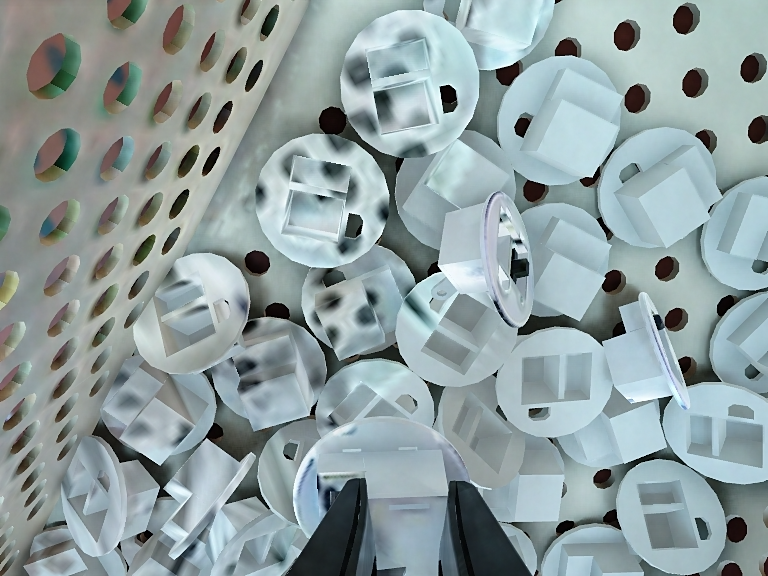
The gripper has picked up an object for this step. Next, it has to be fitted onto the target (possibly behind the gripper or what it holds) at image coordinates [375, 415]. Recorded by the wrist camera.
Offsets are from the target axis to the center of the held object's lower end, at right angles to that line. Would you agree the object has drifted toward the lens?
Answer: Yes

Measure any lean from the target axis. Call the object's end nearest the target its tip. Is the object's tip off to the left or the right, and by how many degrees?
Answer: The right, 1.6°

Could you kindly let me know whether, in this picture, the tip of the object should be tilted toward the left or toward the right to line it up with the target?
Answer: The tip should be tilted toward the left.

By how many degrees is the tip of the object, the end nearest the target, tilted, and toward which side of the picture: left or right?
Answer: 1.6° to the right
